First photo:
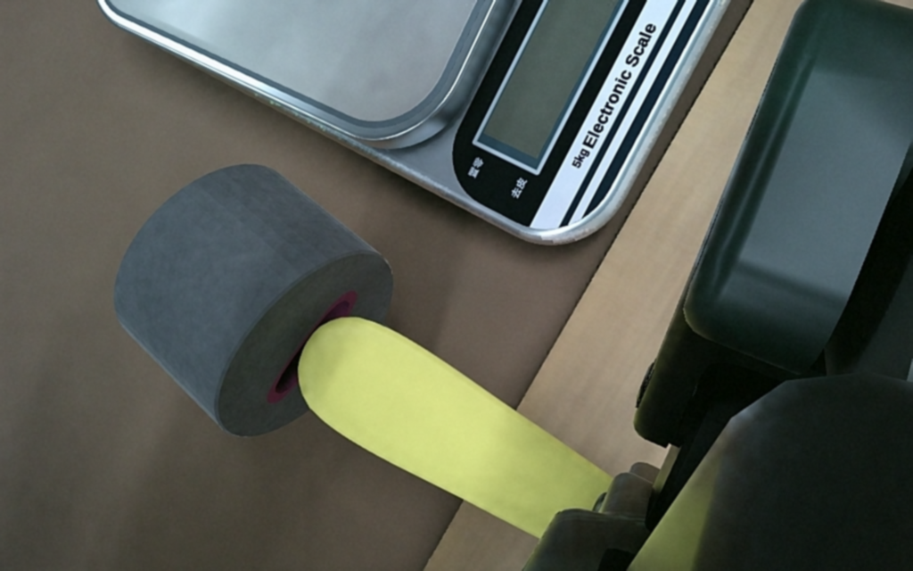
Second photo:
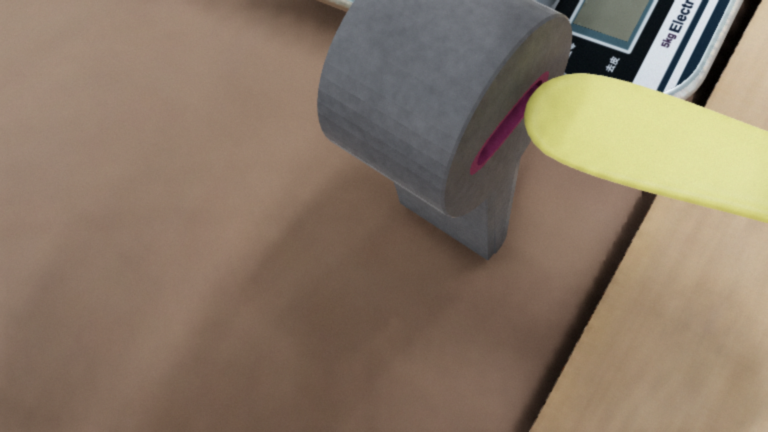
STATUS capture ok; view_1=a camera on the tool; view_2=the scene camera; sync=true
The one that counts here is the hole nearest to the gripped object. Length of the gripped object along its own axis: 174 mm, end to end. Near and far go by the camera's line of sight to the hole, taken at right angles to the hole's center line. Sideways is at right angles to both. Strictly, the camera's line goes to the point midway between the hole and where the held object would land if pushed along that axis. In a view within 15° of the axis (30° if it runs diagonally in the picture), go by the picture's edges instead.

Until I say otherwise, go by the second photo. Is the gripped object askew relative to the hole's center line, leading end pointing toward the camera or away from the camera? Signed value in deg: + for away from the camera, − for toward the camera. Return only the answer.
-2.9
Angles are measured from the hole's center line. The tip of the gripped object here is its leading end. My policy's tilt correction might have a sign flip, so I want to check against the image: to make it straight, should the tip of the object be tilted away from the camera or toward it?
The tip should be tilted away from the camera.
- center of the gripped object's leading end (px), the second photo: (528, 101)
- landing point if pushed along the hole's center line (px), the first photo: (297, 336)
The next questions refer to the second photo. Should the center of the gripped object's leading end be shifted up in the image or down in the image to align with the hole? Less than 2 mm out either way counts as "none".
down
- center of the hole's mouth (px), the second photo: (510, 122)
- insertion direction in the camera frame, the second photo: [-0.78, -0.52, 0.36]
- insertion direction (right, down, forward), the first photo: [-0.73, -0.57, 0.37]
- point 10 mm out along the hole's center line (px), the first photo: (343, 375)
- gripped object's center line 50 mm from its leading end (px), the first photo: (504, 465)
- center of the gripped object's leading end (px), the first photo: (306, 345)
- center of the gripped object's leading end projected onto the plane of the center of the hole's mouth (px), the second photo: (516, 94)
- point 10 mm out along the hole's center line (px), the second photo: (548, 143)
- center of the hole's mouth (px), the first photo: (312, 347)
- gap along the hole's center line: 3.1 mm
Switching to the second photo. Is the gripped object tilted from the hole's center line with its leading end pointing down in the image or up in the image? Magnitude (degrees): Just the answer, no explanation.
down, 10.0°
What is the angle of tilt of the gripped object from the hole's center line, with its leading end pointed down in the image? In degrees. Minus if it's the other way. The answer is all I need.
10.0
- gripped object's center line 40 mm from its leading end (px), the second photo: (720, 163)
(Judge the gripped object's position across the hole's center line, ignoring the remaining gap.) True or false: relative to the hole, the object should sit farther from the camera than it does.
True
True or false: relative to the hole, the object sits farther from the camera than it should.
False
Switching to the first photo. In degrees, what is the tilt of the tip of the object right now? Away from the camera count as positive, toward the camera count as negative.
+5.0°
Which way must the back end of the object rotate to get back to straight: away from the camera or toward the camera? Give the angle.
Away from the camera, 5.0°
